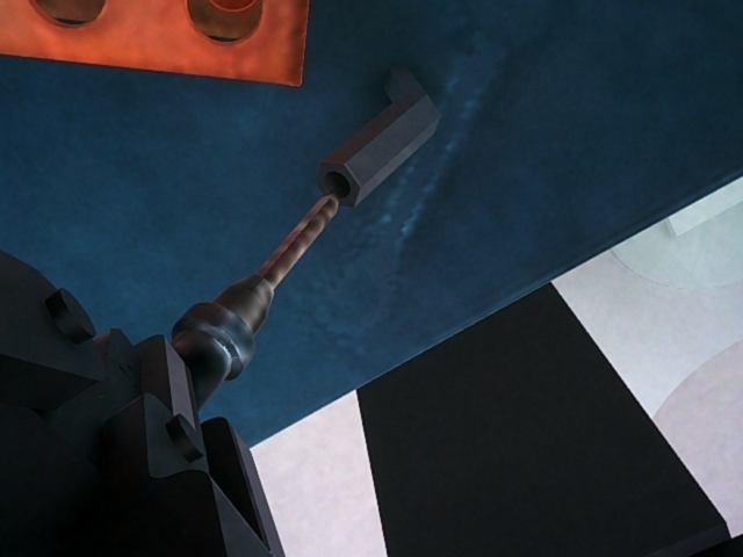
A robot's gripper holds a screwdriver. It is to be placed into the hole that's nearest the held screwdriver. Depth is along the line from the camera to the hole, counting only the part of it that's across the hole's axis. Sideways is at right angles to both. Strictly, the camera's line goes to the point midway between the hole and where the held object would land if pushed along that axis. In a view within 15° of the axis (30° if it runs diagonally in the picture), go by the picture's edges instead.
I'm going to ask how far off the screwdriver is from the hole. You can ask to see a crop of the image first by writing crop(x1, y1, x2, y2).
crop(210, 120, 370, 280)
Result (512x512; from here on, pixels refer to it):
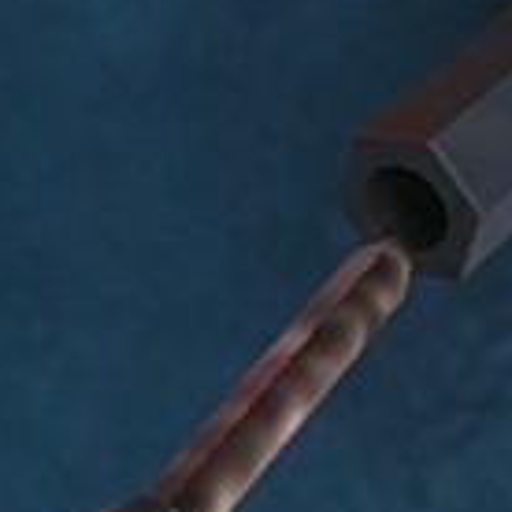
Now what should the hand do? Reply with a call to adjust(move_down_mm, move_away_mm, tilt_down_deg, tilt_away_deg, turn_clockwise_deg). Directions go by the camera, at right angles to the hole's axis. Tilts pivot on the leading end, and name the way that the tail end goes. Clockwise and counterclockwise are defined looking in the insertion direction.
adjust(-1.7, 0.6, -5, 7, 0)
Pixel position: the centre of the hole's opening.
(406, 208)
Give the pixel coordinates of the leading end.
(399, 248)
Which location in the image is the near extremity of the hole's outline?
(432, 185)
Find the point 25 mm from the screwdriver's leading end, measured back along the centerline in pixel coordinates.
(228, 452)
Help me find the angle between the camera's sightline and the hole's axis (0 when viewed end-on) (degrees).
46 deg
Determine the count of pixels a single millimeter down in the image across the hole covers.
14.6
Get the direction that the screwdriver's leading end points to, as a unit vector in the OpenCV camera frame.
[0.39, -0.57, 0.73]
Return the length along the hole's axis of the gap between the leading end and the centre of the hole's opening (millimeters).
3.5 mm
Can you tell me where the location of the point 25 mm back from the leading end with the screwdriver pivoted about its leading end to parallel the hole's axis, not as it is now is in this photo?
(178, 443)
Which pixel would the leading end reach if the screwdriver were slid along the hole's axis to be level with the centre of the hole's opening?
(427, 224)
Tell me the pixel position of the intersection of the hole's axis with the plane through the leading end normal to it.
(378, 233)
